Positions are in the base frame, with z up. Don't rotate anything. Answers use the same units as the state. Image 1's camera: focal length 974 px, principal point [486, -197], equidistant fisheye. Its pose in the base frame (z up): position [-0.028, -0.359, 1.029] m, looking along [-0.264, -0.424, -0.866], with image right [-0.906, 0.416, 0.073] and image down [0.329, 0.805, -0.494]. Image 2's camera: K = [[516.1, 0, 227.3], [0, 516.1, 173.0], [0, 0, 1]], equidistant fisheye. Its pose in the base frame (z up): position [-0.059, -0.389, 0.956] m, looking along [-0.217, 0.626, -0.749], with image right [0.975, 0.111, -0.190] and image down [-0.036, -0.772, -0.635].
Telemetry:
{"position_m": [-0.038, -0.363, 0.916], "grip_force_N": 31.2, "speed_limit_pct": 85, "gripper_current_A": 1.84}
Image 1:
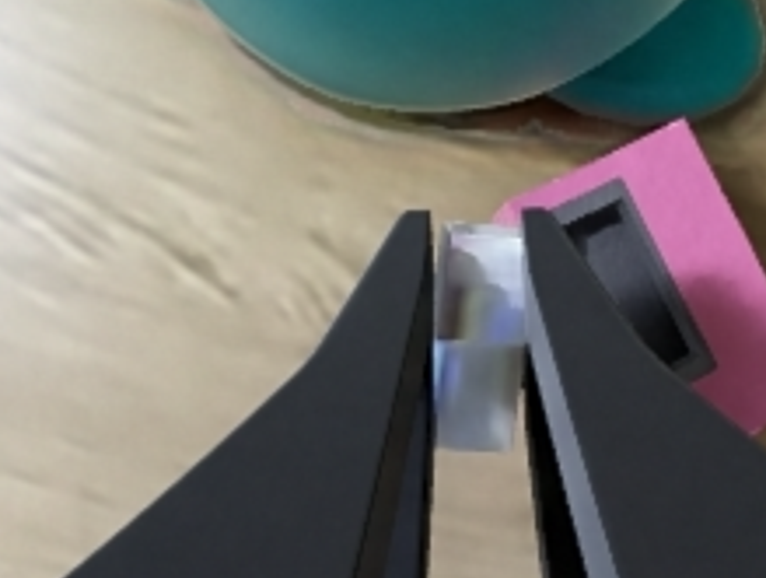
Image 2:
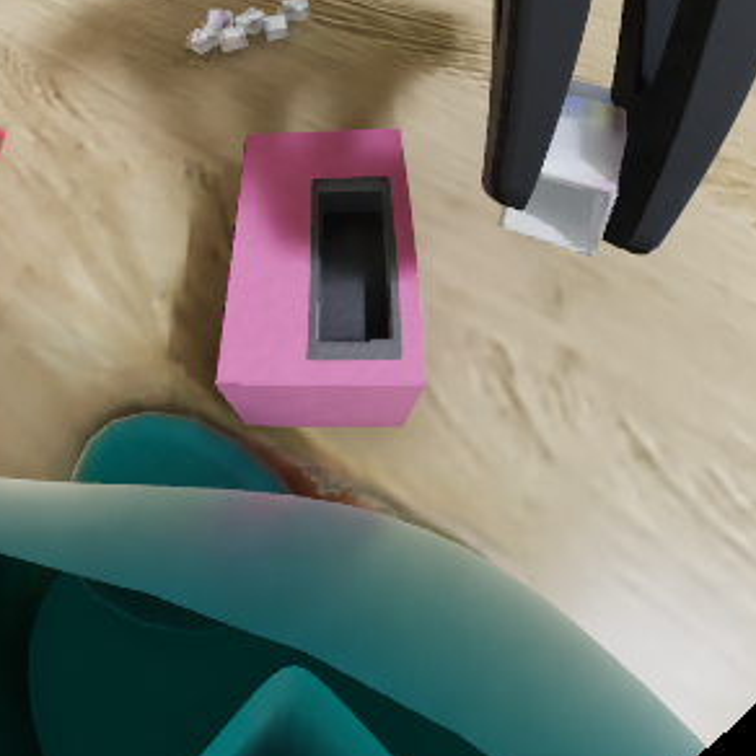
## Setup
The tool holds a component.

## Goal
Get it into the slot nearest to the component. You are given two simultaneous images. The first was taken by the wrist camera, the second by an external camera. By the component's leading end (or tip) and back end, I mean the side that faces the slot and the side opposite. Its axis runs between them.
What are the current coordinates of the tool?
[-0.038, -0.363, 0.916]

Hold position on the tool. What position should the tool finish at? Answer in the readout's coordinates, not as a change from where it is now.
[-0.038, -0.363, 0.916]

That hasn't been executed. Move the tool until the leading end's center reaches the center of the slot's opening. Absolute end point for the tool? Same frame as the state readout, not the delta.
[-0.062, -0.357, 0.889]

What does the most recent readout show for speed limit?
85%
